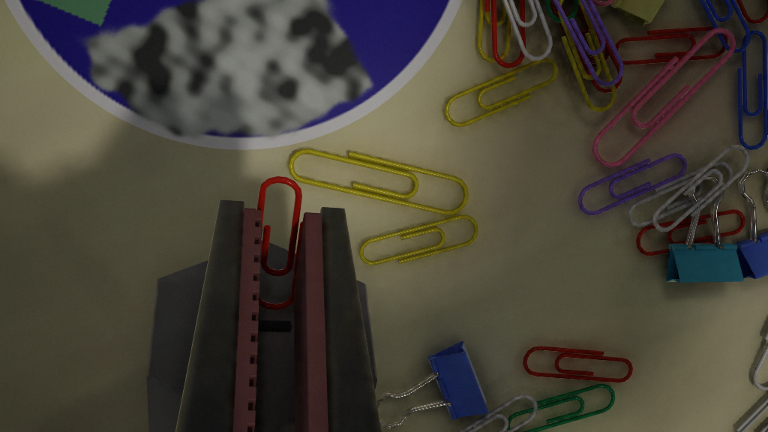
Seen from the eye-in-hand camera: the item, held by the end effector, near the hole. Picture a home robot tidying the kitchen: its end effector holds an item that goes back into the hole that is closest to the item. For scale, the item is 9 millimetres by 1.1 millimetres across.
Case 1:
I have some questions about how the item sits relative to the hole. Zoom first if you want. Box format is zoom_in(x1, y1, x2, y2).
zoom_in(170, 170, 380, 380)
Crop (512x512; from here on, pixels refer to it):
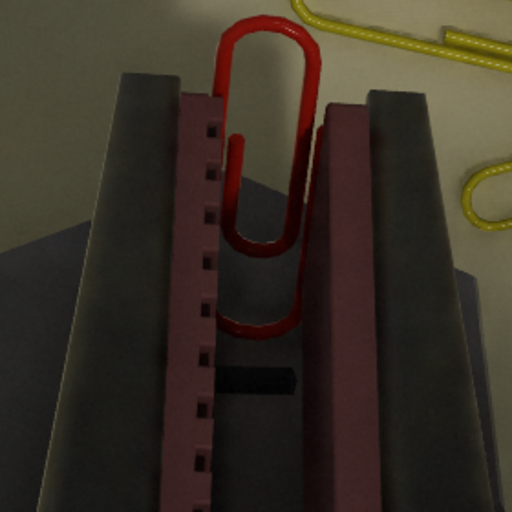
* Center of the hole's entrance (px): x=229, y=379
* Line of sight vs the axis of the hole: 40 degrees
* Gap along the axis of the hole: 1.4 mm

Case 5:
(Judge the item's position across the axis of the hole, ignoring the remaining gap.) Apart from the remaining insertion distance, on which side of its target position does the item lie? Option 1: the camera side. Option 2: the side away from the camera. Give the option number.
2

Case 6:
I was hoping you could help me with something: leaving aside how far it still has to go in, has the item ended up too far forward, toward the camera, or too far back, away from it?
back

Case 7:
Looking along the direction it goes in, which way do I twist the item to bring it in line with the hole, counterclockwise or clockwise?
Twist it 7° counterclockwise.

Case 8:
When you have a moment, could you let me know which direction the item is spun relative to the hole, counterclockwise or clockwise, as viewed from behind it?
Clockwise
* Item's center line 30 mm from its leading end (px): x=279, y=57
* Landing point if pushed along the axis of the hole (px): x=246, y=348

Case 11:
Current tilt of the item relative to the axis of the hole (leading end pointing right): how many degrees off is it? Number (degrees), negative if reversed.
-1

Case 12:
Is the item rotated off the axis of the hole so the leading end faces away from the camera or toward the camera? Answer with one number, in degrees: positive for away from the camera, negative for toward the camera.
0

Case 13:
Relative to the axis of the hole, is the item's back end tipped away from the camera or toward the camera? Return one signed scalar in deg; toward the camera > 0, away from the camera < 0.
0

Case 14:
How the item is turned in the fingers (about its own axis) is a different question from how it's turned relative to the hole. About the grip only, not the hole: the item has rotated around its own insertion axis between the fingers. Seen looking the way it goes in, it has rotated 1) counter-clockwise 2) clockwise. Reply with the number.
2

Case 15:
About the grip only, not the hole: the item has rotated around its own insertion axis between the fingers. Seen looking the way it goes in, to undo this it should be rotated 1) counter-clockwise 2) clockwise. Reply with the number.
1
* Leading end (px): x=247, y=336
